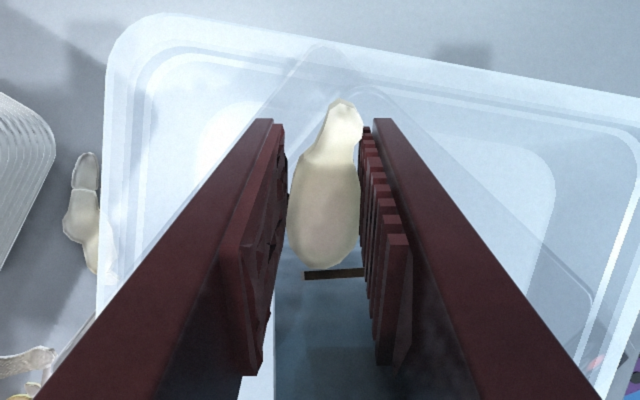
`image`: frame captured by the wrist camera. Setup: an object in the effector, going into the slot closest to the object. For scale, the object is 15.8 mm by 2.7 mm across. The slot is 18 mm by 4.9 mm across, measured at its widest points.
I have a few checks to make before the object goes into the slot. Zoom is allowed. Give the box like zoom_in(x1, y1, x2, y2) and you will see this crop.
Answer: zoom_in(140, 20, 410, 290)
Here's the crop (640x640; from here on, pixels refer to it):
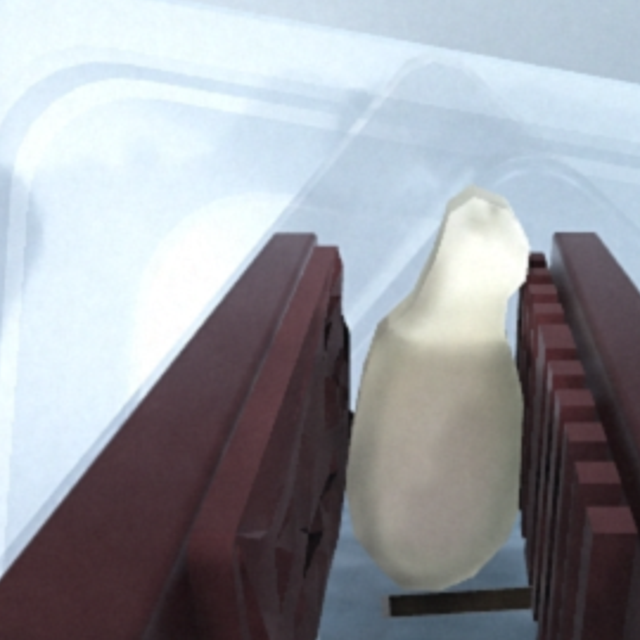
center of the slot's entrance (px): (484, 600)
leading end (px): (425, 582)
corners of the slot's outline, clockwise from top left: (386, 595), (570, 584), (585, 605), (390, 617)
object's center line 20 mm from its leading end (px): (454, 376)
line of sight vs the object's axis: 57 deg
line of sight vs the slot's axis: 66 deg
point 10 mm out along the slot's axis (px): (485, 497)
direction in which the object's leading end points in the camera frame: [-0.12, 0.92, 0.38]
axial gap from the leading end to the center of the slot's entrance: 2 mm
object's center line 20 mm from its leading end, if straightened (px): (423, 364)
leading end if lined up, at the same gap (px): (484, 576)
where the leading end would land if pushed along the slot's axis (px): (425, 606)
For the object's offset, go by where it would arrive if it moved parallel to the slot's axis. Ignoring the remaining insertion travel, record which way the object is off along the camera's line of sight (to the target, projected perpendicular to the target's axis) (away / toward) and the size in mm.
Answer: Toward, 1 mm
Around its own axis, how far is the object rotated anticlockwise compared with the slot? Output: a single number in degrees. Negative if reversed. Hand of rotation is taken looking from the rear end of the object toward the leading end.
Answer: 2
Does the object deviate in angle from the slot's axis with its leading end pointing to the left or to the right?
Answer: left
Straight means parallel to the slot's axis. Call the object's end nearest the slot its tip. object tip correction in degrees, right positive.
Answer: 8
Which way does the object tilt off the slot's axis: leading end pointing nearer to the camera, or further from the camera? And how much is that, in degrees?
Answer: 10 deg further
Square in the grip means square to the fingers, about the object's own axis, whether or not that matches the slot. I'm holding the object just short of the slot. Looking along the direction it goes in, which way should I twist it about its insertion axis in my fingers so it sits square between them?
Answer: Clockwise
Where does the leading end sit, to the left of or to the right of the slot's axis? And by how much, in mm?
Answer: 5 mm left
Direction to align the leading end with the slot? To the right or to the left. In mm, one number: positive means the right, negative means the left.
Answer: 5
